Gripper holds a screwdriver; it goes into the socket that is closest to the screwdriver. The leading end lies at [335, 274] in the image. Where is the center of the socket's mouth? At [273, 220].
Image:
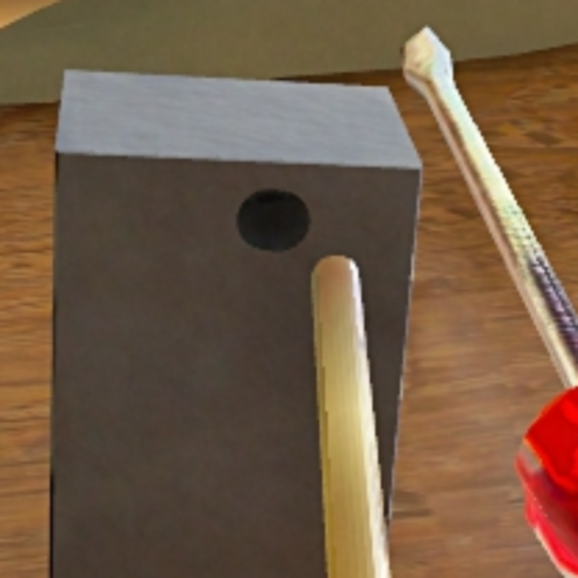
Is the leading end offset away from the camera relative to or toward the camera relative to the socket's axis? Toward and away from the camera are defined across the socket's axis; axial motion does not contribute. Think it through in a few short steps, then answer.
Leading end at [335, 274], socket at [273, 220]
Gap along the axis ≈ 22.8 mm
Pushed straight in, it lands at [314, 195]
Its miss has a component of 15.5 px toward the camera
Scale that way ≈ 8.77 px/mm
Offset = 15.5 / 8.77 = 1.8 mm
Final answer: toward
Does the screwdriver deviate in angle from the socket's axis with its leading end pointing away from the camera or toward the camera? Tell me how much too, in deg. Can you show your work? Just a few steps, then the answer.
If it were straight, the screwdriver would be seen about 23° from end-on
It's seen about 26° from end-on
Its back end leans 26 - 23 = 3° away from the camera, so its leading end points toward the camera
Final answer: toward, 3°
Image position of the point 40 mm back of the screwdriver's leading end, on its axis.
[326, 504]
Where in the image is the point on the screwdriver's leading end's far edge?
[340, 295]
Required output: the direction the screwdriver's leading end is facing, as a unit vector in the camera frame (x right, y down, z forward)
[-0.08, -0.45, 0.89]
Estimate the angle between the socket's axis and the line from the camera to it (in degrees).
20°
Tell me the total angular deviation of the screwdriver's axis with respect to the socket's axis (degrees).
8°
